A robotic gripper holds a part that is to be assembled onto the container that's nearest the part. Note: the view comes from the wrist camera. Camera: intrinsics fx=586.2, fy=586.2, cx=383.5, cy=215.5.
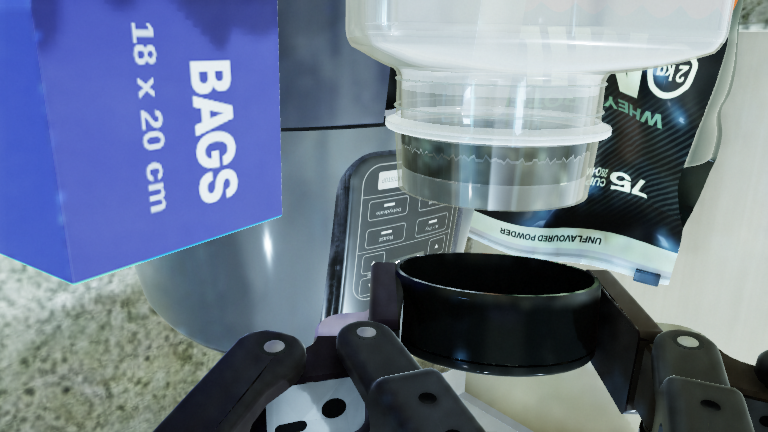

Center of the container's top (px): (490, 186)
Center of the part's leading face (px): (494, 270)
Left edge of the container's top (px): (398, 180)
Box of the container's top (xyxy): [397, 168, 588, 211]
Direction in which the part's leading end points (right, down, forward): [0.04, -0.99, -0.12]
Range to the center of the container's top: 15.6 cm
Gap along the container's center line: 23.1 mm
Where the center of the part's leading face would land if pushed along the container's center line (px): (500, 187)

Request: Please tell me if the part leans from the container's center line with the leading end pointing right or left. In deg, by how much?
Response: Left, 1°

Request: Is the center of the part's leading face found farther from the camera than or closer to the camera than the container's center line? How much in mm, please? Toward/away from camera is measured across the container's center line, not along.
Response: Closer, 0.5 mm

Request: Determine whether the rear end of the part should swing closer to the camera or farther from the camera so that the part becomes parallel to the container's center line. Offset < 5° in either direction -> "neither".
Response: Farther

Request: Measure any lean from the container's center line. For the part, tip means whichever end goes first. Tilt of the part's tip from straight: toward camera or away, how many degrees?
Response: Away, 9°
